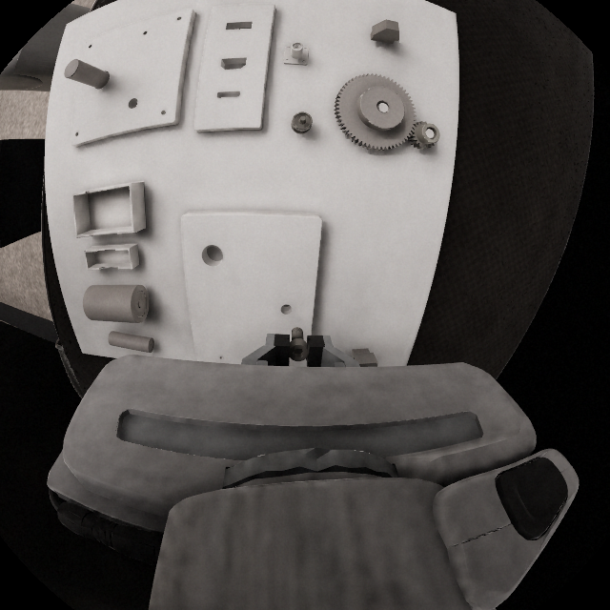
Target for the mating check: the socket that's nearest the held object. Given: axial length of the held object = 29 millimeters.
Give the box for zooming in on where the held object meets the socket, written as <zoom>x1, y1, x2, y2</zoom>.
<zoom>230, 280, 330, 380</zoom>
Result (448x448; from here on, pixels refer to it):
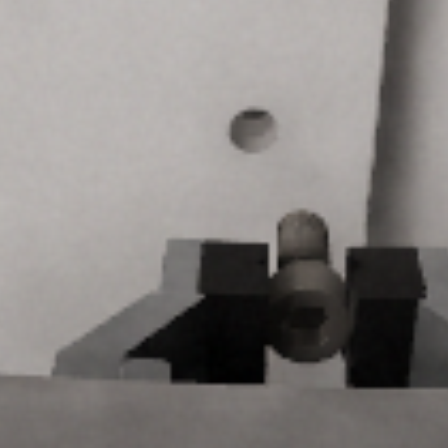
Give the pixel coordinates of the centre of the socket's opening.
(254, 131)
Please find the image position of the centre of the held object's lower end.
(302, 231)
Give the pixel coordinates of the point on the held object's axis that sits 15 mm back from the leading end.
(304, 278)
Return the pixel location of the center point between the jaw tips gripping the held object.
(304, 279)
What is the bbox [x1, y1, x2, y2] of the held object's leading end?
[276, 208, 328, 253]
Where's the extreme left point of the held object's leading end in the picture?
(276, 232)
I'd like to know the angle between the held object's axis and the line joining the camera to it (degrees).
28°
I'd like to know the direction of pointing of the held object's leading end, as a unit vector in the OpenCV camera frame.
[-0.05, -0.38, 0.92]
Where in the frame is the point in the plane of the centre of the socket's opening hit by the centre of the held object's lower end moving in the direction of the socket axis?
(294, 141)
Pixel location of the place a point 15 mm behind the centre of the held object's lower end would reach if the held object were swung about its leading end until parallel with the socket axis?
(307, 285)
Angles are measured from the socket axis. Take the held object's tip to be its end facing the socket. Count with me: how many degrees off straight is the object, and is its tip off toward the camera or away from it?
4 degrees, away from the camera.
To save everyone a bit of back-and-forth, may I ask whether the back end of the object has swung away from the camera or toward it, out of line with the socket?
Toward
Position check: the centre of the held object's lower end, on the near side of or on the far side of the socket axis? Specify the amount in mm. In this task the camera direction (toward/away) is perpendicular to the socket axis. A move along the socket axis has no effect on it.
Far side, 2.4 mm
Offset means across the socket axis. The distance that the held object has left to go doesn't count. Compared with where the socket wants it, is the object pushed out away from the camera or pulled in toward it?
Pushed out
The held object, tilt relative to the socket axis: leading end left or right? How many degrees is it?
Right, 1°
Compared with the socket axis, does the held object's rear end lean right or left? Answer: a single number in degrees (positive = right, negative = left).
-1
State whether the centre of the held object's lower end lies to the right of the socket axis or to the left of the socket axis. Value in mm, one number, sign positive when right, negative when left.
7.3
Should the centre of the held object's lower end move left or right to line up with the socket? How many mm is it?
Left, 7.3 mm
